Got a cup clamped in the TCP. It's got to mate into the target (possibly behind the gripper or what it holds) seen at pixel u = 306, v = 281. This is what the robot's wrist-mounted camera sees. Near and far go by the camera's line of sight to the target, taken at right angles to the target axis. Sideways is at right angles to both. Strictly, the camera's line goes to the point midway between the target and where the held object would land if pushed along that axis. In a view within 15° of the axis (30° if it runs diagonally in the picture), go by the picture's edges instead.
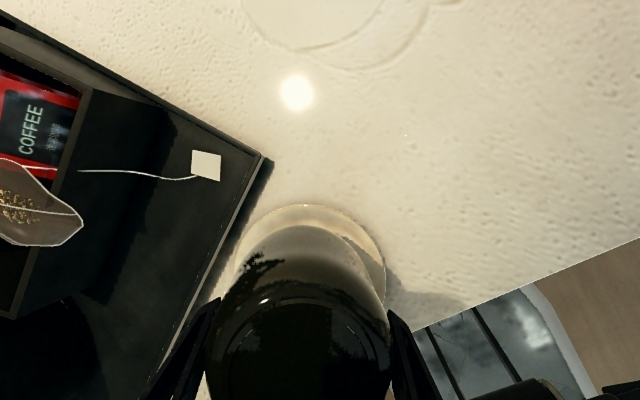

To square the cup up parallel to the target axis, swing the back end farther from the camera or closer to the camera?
farther
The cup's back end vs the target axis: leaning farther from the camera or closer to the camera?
closer
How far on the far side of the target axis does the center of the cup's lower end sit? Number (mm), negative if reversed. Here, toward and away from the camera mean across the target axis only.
-1.0
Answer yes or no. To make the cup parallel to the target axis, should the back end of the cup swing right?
no
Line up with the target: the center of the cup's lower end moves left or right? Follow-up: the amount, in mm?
1.0 mm right
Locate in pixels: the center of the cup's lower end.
(302, 287)
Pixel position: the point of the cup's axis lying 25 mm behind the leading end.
(302, 302)
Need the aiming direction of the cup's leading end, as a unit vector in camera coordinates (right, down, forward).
[-0.06, -0.03, 1.00]
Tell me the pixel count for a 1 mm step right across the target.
1.3
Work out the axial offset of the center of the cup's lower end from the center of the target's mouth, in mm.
14.3
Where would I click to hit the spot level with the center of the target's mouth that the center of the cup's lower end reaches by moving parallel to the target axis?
(306, 279)
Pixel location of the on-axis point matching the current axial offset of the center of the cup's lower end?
(303, 289)
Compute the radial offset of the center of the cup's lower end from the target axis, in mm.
1.4
